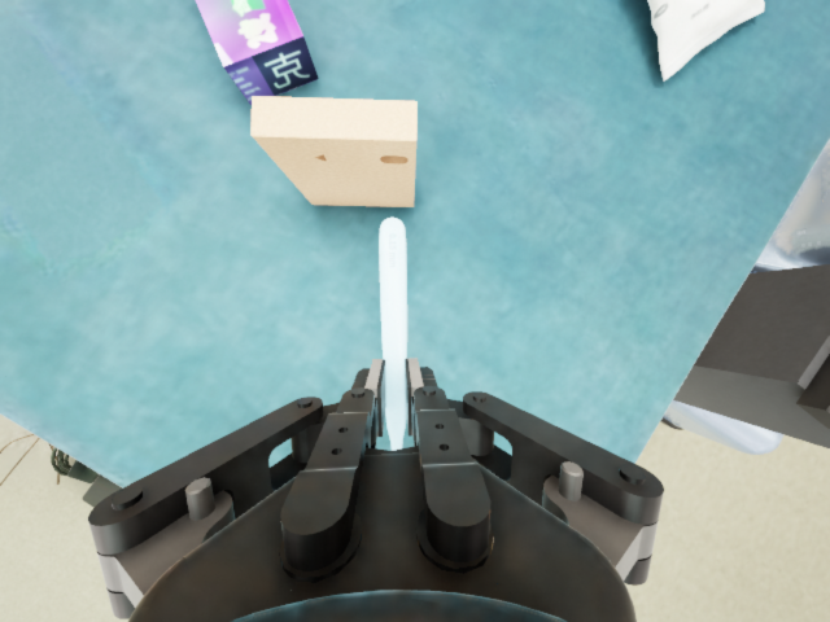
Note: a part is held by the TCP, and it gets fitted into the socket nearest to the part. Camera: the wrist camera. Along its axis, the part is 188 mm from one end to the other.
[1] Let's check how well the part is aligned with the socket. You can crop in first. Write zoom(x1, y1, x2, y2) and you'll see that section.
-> zoom(280, 140, 490, 350)
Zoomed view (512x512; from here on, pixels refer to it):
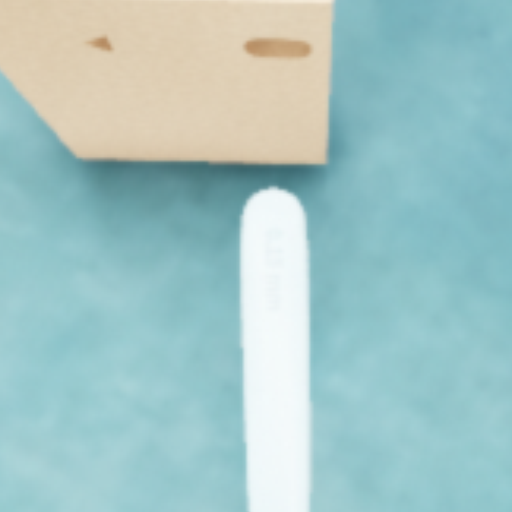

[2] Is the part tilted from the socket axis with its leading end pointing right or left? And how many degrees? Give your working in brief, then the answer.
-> Leading end at (274, 189)
50 mm back along its center line: (272, 397)
If it were straight, that would be at (269, 401)
The difference has a component of 2.4 px right
At about 4.39 px/mm, that's 2.4 / 4.39 = 0.5 mm
Its tail end leans asin(0.5 / 50) = 1° that way, so its leading end points left
Final answer: left, 1°

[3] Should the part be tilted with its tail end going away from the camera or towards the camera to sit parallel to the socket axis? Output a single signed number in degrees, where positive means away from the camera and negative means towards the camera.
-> 10
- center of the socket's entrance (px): (278, 48)
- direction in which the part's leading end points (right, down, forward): [-0.01, -0.98, 0.19]
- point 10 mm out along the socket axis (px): (277, 90)
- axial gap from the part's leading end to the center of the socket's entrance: 33.4 mm
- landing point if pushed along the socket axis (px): (276, 49)
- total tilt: 10°
